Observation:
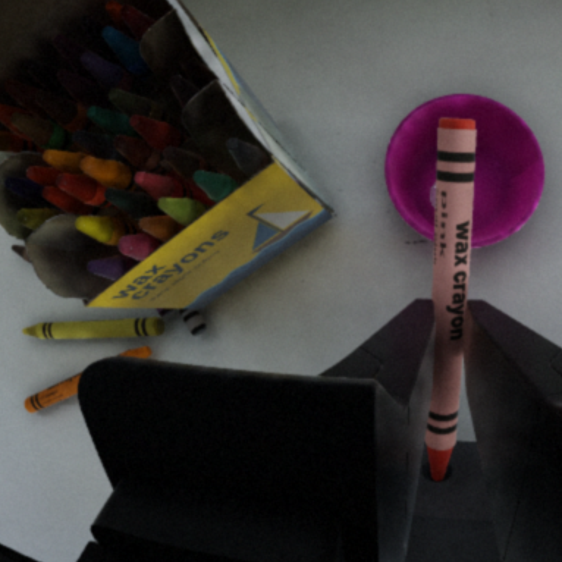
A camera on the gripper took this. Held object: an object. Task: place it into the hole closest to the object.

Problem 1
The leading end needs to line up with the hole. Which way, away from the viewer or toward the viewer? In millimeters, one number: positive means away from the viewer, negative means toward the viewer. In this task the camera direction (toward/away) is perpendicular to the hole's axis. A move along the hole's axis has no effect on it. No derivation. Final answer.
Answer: 8.5

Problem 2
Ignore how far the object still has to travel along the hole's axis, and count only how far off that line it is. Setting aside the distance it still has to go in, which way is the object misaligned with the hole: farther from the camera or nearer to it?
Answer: Nearer

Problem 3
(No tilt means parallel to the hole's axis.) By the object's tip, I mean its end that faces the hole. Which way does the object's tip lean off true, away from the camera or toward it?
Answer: Toward

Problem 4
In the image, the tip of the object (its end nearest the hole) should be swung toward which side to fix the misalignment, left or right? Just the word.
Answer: right

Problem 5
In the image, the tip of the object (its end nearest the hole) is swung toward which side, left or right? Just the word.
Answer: left

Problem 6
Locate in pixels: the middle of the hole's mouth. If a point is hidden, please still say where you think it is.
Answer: (437, 470)

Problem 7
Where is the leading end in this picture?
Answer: (437, 477)

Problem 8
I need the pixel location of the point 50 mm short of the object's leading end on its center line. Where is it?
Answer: (448, 311)

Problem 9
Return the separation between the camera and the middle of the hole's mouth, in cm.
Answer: 14.8 cm

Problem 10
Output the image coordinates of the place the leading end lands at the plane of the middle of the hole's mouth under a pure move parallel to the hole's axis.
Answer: (437, 492)

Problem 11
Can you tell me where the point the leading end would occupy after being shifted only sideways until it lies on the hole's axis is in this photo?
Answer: (437, 456)
